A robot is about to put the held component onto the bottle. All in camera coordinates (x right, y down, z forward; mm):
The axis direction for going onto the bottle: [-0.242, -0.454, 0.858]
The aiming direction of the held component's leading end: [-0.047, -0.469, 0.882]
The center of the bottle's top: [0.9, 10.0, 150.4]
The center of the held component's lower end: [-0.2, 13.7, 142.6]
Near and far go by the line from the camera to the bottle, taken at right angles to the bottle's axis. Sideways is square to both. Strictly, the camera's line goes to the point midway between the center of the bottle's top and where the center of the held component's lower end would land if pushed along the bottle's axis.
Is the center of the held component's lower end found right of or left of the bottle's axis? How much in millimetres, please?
left, 3 mm
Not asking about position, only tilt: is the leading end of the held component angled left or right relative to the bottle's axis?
right
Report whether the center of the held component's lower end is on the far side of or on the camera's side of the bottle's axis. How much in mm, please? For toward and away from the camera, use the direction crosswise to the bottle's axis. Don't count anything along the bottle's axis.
camera's side, 2 mm
